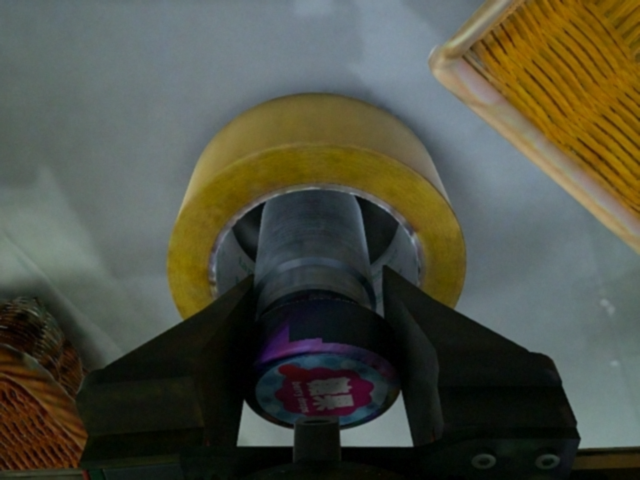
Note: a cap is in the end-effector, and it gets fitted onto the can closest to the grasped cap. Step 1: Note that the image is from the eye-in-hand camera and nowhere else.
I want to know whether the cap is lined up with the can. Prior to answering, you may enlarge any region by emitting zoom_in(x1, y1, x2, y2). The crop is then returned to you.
zoom_in(200, 230, 450, 480)
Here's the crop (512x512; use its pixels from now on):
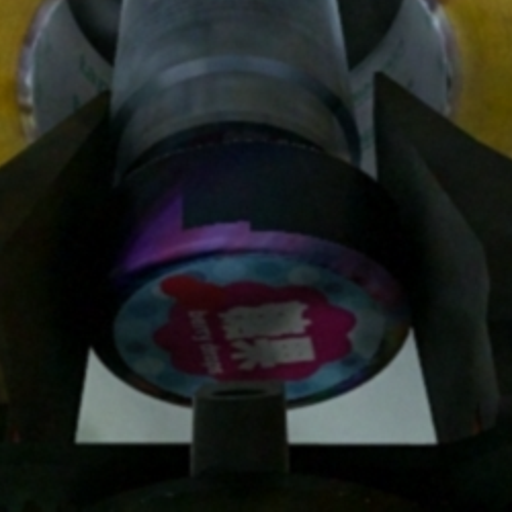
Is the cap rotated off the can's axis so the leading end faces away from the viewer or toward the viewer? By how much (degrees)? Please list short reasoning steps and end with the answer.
If it were straight, the cap would be seen about 43° from end-on
It's seen about 54° from end-on
Its tail end leans 54 - 43 = 11° away from the viewer, so its leading end points toward the viewer
Answer: 11° toward
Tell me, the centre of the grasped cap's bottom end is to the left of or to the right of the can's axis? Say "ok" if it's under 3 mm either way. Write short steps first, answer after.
Leading end at (246, 240), can at (234, 217)
Gap along the axis ≈ 5.4 mm
Pushed straight on, it lands at (245, 217)
Its miss has a component of 11.6 px to the right
Scale that way ≈ 6.15 px/mm
Offset = 11.6 / 6.15 = 1.9 mm
Answer: ok
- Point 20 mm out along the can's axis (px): (236, 309)
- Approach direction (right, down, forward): [-0.02, -0.54, 0.84]
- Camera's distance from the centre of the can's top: 19.6 cm
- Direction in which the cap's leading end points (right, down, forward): [-0.02, -0.69, 0.73]
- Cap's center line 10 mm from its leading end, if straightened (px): (248, 286)
